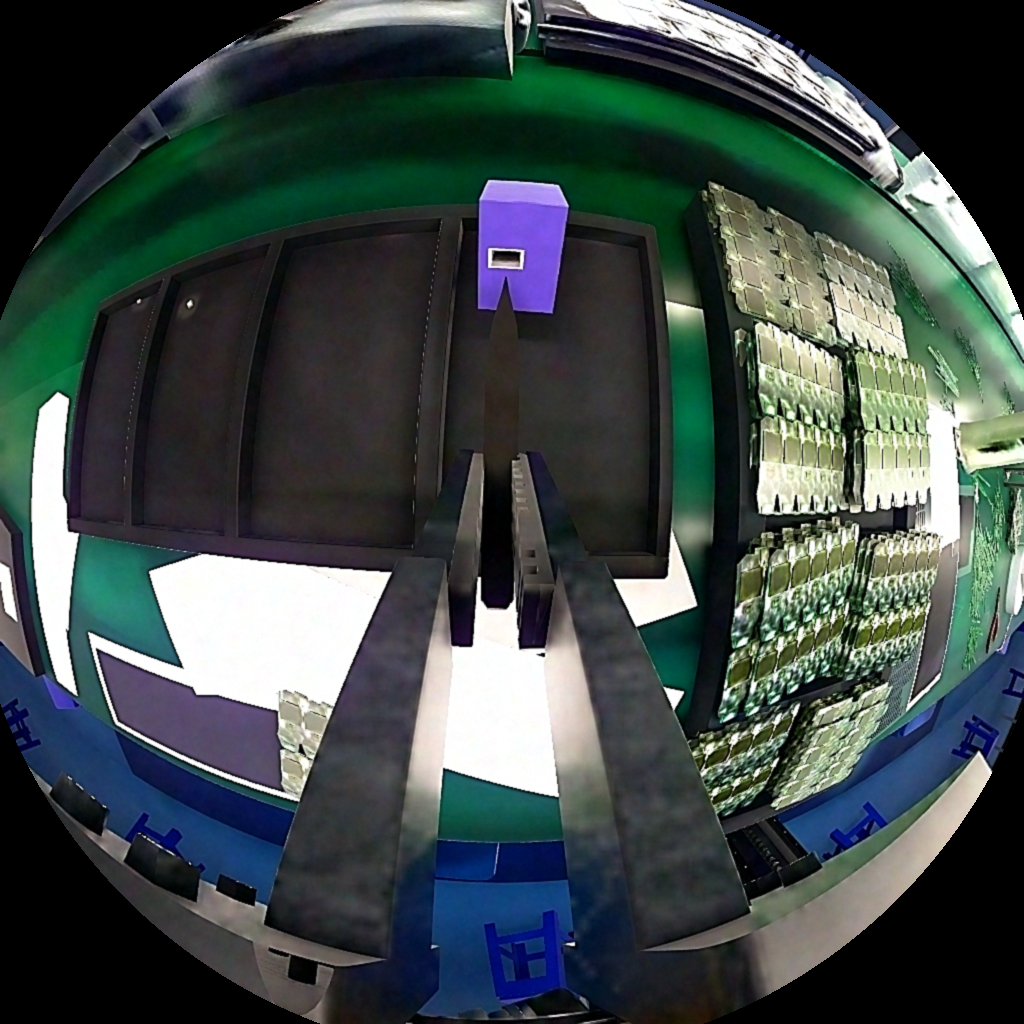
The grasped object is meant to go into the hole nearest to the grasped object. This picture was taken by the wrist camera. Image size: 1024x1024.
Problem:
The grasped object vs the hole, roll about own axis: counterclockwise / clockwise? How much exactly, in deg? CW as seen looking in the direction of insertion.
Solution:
clockwise, 1°

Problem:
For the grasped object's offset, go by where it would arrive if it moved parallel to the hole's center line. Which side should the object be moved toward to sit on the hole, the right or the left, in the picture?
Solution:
left

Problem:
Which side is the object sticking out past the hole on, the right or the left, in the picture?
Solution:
right

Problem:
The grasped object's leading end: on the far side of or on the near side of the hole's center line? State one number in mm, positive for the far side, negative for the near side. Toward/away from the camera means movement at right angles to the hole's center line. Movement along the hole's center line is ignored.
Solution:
7.5

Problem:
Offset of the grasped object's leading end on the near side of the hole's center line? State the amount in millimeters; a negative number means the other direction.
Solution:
-7.5

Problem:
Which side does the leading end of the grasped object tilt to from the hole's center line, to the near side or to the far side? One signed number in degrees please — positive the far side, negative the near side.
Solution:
-5

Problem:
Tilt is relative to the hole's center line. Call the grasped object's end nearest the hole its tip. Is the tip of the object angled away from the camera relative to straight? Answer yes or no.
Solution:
no

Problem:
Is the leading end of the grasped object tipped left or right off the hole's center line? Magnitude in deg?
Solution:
left, 1°

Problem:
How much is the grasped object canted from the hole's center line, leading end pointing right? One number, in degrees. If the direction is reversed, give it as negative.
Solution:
-1
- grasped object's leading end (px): [505, 278]
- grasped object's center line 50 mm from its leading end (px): [501, 362]
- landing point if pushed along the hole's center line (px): [506, 275]
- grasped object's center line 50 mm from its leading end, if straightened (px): [500, 350]
